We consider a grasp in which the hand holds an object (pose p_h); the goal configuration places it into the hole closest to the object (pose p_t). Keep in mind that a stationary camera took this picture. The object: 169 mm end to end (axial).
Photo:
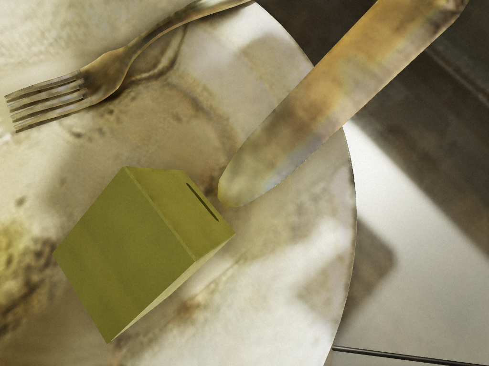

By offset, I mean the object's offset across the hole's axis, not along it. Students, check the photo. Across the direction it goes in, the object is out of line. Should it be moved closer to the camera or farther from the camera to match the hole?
Farther
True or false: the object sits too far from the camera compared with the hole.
False
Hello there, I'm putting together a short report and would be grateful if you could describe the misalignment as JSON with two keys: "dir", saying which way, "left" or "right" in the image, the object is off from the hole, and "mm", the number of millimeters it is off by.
{"dir": "right", "mm": 4.7}
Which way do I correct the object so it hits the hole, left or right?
left
